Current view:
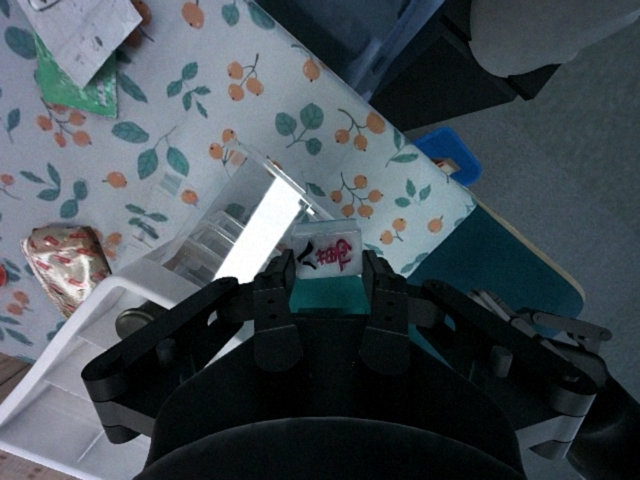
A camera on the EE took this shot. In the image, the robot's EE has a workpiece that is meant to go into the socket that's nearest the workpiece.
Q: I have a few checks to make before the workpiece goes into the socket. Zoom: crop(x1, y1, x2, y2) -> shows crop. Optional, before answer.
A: crop(250, 180, 430, 360)
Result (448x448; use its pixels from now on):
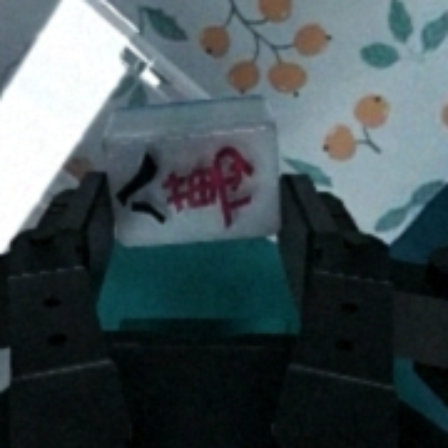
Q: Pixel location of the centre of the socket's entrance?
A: [210, 348]
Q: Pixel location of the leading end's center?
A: [199, 223]
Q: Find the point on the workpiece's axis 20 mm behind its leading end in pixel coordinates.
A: [192, 159]
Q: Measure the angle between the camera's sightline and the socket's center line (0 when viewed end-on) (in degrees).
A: 52
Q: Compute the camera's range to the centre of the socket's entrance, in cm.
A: 16.1 cm
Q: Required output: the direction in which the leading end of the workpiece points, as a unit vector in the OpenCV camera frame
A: [0.11, 0.91, 0.40]
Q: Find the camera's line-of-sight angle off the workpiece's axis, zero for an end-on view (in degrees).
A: 59
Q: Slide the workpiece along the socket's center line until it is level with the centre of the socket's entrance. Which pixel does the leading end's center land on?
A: [195, 301]
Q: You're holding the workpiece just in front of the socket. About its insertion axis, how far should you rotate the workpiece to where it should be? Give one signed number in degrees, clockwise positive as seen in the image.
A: -4°
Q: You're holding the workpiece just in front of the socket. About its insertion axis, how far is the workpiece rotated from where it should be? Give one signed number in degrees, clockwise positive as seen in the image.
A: +4°
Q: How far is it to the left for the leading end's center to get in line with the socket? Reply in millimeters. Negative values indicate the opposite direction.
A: -4.6
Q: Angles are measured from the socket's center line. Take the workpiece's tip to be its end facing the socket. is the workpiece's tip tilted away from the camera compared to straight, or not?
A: yes
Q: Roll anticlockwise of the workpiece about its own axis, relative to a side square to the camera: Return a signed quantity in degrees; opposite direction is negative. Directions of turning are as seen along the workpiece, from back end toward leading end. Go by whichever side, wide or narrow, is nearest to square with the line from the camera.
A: -3
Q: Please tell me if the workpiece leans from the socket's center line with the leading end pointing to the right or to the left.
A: Right
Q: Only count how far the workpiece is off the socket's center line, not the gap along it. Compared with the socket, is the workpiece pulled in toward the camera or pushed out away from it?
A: Pushed out
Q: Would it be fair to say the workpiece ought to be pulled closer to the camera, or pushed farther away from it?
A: pulled
